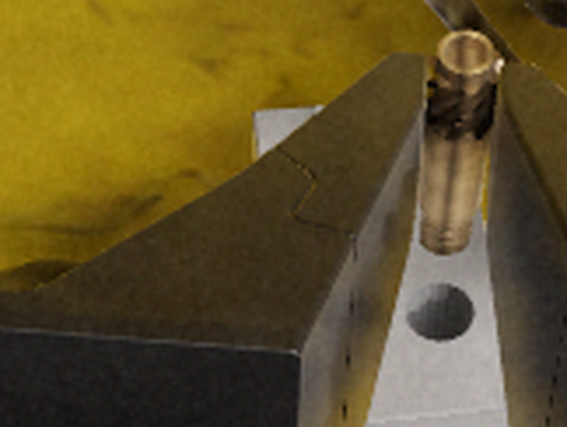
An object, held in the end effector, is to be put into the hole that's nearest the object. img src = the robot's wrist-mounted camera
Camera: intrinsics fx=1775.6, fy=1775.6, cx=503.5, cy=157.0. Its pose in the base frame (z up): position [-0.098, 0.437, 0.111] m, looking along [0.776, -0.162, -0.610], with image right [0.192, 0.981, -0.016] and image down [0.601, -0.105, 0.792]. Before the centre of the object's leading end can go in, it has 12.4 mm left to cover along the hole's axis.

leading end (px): [444, 231]
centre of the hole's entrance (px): [439, 311]
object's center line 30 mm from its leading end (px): [464, 70]
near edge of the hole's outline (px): [436, 341]
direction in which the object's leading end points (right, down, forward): [-0.10, 0.60, 0.80]
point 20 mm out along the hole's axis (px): [450, 217]
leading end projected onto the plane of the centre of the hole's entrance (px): [437, 289]
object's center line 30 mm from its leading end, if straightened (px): [461, 67]

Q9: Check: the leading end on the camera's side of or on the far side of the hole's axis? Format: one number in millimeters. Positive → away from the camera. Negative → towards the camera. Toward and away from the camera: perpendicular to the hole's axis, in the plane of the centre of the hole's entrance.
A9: 3.2

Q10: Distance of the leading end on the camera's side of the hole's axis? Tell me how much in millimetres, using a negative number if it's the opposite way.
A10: -3.2

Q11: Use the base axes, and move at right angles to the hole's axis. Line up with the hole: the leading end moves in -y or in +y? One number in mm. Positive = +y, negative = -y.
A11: 0.3

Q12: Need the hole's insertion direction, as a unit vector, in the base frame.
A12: [0.96, -0.28, 0.00]

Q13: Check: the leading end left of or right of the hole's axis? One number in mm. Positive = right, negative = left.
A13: -0.5

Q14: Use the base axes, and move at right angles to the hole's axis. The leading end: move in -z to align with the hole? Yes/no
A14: no

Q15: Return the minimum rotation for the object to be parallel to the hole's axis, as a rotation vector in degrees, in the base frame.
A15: [0, -1, 1]
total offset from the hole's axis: 3.3 mm
